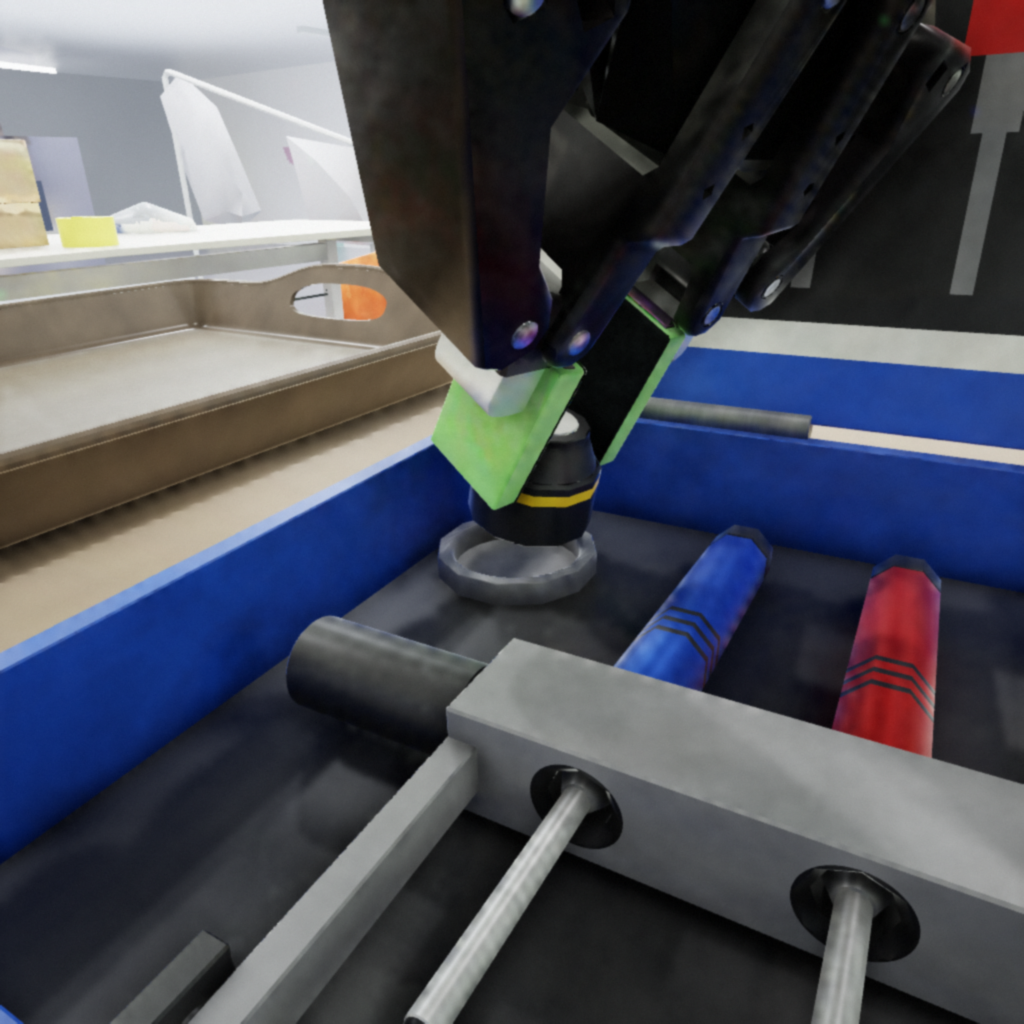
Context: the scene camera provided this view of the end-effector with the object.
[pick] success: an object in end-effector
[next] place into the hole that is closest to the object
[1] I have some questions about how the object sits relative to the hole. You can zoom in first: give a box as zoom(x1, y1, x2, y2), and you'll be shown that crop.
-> zoom(380, 400, 650, 670)
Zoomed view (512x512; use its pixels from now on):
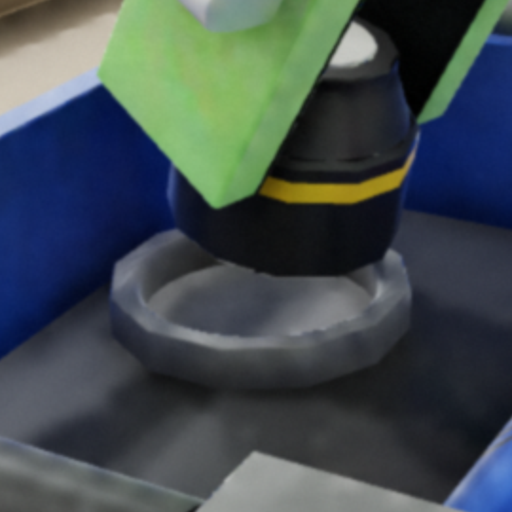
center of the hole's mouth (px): (259, 275)
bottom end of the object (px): (281, 217)
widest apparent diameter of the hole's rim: 244 px
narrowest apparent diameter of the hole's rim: 110 px
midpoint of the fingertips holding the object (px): (273, 107)
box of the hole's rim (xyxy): [137, 224, 381, 334]
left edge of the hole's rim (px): (136, 277)
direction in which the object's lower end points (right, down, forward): [-0.13, 0.84, 0.53]
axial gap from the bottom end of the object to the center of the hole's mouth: 9.6 mm
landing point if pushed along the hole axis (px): (282, 285)

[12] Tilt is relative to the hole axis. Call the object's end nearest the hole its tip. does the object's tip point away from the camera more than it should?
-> yes

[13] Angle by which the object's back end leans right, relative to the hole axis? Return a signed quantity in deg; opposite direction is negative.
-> 9

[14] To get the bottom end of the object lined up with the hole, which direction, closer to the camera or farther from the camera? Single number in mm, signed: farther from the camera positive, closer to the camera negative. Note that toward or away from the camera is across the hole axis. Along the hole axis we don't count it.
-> 3.1

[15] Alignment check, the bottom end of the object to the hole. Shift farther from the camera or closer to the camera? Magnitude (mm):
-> farther, 3.1 mm
